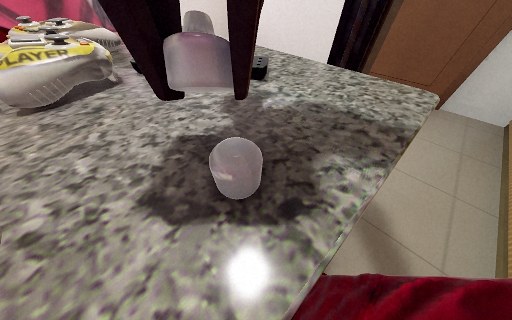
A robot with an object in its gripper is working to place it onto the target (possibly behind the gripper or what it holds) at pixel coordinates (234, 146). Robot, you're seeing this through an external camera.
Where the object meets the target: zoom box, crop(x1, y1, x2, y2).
crop(110, 0, 370, 260)
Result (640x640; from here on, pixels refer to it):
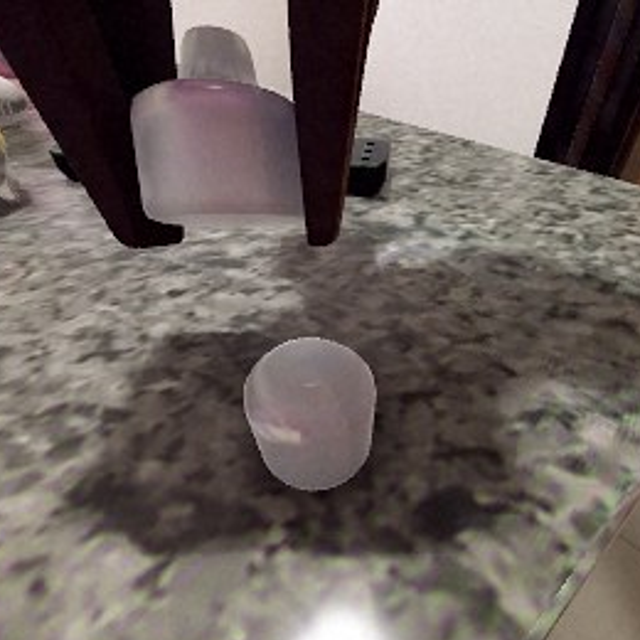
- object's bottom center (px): (235, 221)
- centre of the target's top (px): (306, 360)
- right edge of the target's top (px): (346, 354)
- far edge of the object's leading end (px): (237, 227)
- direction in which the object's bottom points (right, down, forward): [0.02, 0.94, 0.33]
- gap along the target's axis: 0.0311 m
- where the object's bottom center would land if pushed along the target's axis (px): (270, 378)
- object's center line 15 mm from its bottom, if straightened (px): (206, 90)

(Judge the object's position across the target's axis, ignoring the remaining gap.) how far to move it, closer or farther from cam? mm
farther, 3.7 mm

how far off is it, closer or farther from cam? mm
closer, 3.7 mm

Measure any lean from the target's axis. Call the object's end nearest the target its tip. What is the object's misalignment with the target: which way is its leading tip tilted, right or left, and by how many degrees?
Left, 5 degrees

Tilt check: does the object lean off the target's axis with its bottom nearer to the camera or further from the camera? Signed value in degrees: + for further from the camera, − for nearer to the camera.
-27

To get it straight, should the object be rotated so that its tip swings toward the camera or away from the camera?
Away from the camera
